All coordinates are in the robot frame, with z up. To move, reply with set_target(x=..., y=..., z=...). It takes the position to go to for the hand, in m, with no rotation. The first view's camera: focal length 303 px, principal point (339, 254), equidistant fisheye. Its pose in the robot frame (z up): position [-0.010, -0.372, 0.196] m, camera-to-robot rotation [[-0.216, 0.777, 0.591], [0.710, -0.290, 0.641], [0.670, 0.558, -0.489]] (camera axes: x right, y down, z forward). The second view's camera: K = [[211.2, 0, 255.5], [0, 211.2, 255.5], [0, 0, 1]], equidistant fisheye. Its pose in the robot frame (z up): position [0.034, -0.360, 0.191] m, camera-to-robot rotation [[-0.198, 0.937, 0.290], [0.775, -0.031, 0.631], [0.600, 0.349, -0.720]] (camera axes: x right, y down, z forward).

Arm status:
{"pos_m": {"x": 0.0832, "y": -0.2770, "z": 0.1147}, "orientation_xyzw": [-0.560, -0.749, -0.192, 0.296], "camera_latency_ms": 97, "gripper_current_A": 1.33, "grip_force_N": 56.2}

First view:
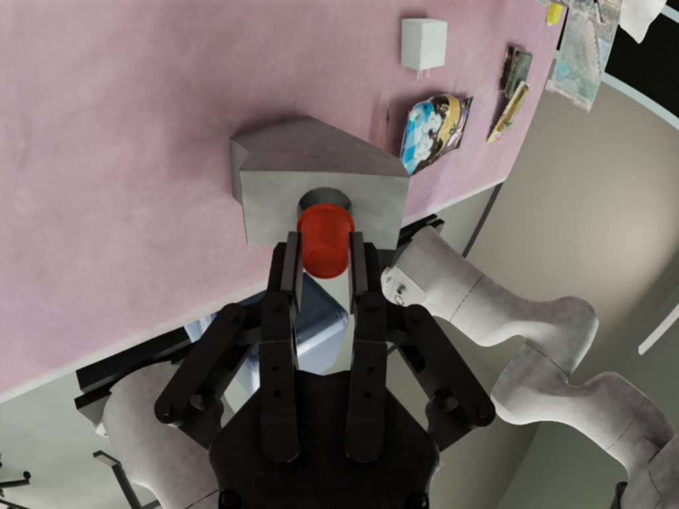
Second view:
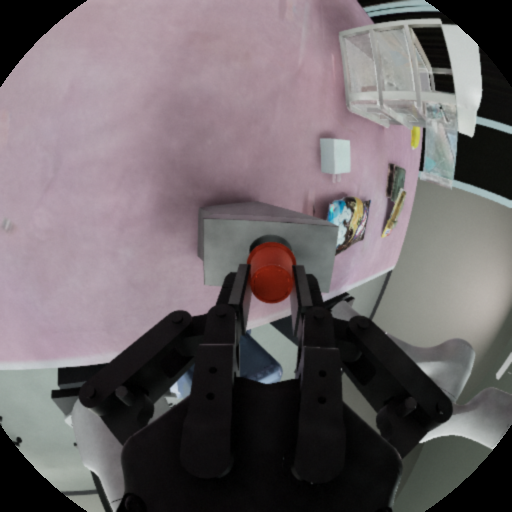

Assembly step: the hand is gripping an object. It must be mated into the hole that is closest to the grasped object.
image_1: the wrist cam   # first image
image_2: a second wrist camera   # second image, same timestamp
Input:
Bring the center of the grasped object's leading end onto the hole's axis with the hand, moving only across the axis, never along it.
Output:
set_target(x=0.0830, y=-0.2774, z=0.1143)
